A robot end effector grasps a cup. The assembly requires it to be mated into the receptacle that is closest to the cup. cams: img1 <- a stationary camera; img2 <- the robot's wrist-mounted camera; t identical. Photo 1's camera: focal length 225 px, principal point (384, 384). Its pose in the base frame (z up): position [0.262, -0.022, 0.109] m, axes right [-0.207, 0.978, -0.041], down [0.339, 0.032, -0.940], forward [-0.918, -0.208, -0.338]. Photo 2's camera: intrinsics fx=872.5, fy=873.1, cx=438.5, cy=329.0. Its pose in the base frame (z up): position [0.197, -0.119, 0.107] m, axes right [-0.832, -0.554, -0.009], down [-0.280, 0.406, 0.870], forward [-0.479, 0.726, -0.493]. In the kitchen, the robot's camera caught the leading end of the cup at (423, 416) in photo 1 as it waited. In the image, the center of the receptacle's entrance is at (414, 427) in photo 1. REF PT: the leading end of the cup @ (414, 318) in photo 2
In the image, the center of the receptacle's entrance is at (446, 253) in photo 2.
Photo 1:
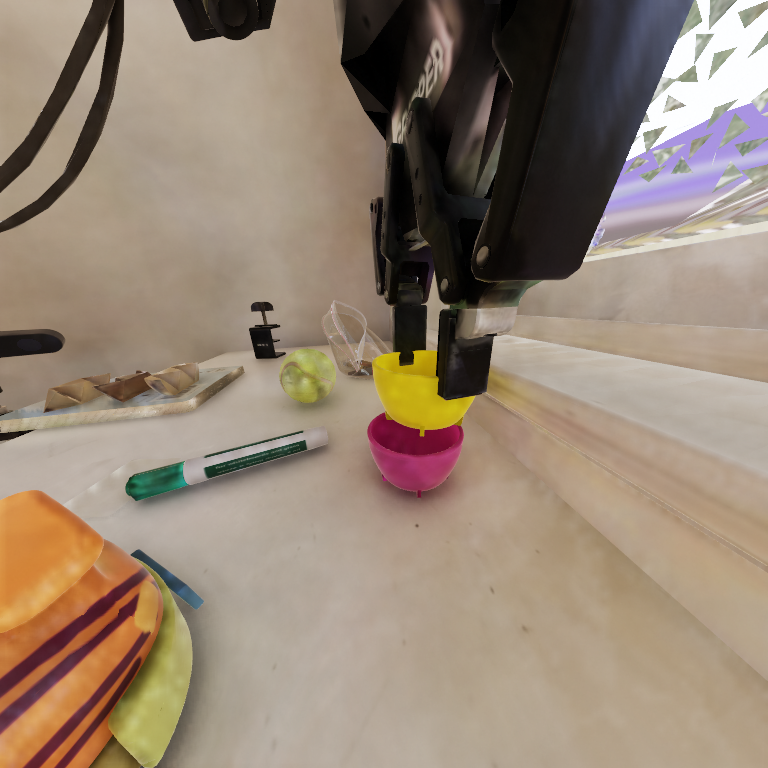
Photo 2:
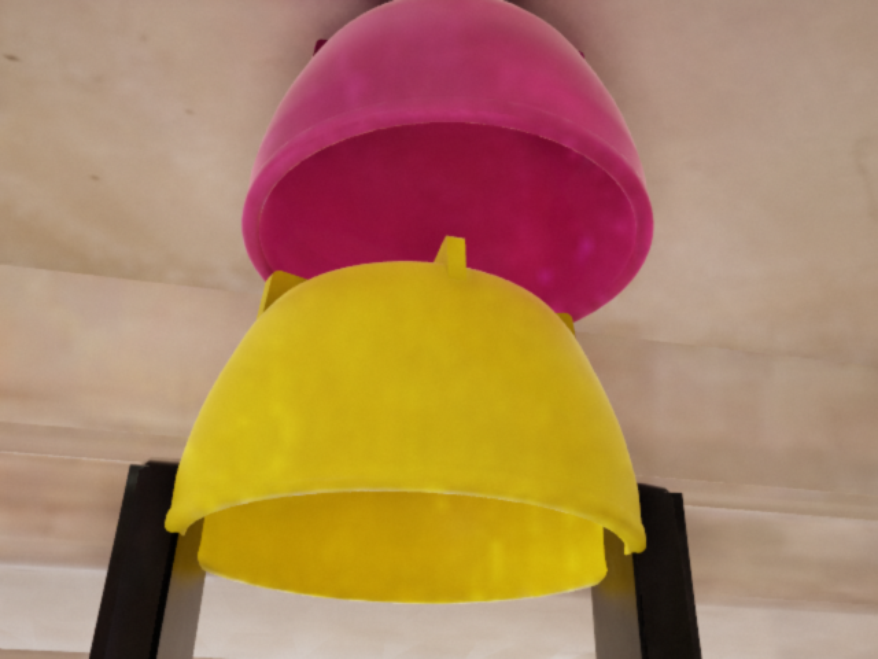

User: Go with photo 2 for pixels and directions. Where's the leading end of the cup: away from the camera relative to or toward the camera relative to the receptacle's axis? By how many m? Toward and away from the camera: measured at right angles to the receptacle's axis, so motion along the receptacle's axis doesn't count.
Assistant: away, 0.004 m
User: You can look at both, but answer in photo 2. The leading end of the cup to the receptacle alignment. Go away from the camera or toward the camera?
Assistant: toward
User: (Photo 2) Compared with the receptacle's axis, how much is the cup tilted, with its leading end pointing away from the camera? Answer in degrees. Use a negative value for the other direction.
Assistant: -1
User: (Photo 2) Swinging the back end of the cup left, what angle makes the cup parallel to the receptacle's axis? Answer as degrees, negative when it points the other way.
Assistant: -1
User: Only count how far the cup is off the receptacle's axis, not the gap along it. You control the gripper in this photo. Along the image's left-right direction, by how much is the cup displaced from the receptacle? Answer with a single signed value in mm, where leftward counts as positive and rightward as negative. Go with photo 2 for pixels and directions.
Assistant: +4 mm
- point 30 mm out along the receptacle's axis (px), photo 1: (414, 381)
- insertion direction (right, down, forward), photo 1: [0.04, 0.94, 0.34]
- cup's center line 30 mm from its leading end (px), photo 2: (407, 524)
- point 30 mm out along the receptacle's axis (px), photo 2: (446, 447)
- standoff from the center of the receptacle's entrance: 0.009 m
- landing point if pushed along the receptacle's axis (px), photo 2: (416, 267)
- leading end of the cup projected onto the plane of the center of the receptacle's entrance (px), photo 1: (422, 429)
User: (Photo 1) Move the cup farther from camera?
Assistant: Yes
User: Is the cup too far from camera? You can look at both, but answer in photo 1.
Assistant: No
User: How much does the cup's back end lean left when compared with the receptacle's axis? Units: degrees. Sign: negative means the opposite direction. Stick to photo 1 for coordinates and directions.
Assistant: -1
